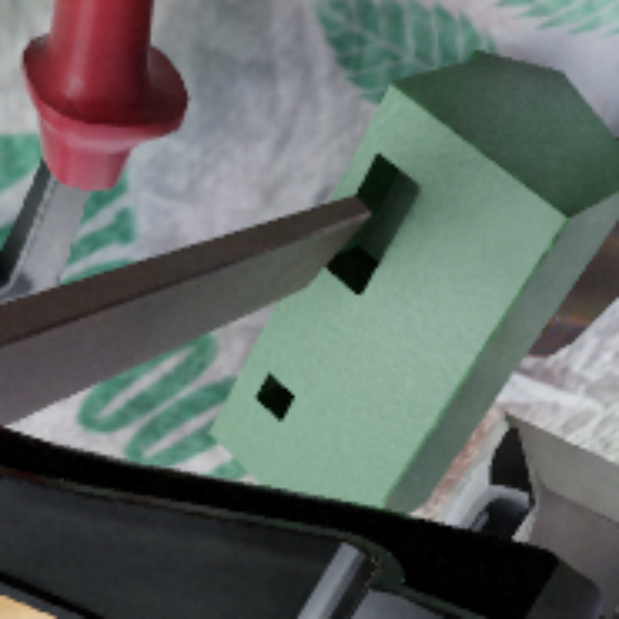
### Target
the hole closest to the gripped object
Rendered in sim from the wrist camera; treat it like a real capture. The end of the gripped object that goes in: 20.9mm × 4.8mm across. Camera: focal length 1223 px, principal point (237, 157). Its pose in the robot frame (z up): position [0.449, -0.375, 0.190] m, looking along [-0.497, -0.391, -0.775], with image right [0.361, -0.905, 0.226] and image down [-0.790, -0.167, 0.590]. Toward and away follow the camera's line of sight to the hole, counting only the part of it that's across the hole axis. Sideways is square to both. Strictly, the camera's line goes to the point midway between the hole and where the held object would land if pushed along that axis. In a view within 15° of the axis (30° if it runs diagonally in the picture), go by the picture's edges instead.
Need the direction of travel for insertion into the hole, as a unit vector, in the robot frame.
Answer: [0.00, -0.83, -0.55]
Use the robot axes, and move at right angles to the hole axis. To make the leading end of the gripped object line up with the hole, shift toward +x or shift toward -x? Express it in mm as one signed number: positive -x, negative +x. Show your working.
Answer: Move toward the bottom of the picture ≈ 0.0 mm, along [-0.54, -0.47, 0.70]
Move away from the viewer ≈ -5.7 mm, along [-0.84, 0.30, -0.45]
x: 0.0 × -0.54 + -5.7 × -0.84 = 4.8 mm
Final answer: -4.8
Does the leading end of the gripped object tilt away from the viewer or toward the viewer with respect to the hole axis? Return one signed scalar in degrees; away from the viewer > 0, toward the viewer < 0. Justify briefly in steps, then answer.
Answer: Leading end at (330, 242)
50 mm back along its center line: (188, 297)
If it were straight, that would be at (144, 321)
The difference has a component of 45.5 px toward the viewer
At about 4.59 px/mm, that's 45.5 / 4.59 = 9.9 mm
Its tail end leans asin(9.9 / 50) = 11° that way, so its leading end points away from the viewer
Final answer: +11
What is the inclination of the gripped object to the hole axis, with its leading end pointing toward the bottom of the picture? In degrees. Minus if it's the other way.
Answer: +1
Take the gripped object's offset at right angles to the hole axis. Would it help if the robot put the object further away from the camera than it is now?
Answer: No
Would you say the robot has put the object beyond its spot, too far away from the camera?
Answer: Yes
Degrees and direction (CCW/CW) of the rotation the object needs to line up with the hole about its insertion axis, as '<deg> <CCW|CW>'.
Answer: 9 CCW
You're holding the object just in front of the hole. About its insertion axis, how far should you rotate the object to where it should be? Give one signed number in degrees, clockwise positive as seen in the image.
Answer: -9°
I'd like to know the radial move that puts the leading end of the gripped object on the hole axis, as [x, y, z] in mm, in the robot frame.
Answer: [4.8, -1.7, 2.6]
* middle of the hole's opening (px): (368, 226)
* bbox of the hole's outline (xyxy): [319, 151, 422, 298]
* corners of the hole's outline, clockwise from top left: (377, 151), (422, 187), (360, 298), (319, 262)
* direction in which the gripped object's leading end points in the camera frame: [0.49, -0.10, 0.87]
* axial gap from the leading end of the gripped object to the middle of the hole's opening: 5.2 mm
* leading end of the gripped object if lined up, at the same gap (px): (353, 233)
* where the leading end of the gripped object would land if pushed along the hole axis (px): (346, 236)
